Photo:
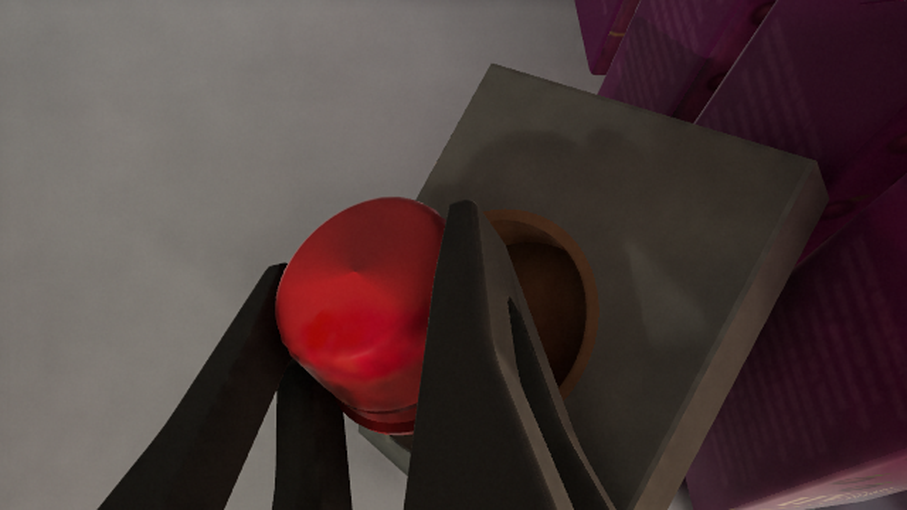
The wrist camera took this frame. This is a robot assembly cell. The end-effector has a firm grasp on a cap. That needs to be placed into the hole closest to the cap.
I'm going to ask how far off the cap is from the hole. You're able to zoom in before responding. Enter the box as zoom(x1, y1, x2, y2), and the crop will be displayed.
zoom(190, 60, 640, 510)
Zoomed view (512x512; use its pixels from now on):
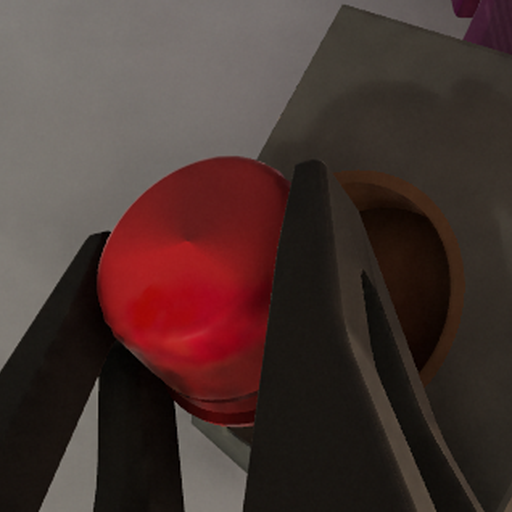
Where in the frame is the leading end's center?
[261, 321]
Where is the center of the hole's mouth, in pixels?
[335, 296]
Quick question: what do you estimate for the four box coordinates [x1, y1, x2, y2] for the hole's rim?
[233, 182, 450, 420]
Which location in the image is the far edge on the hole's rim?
[247, 254]
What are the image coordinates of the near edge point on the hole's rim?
[436, 345]
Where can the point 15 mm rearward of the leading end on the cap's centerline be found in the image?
[211, 266]
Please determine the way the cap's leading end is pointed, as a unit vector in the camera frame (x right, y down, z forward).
[0.42, 0.55, 0.72]
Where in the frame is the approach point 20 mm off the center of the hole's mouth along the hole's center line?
[269, 260]
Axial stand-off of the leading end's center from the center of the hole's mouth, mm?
16.4 mm
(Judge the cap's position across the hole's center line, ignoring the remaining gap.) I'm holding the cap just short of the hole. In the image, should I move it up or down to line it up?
up
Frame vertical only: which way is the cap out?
Toward the bottom
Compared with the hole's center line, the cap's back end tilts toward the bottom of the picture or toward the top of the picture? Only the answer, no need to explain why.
Up
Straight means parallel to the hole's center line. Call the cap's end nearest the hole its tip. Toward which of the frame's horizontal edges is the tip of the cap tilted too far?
Toward the bottom edge
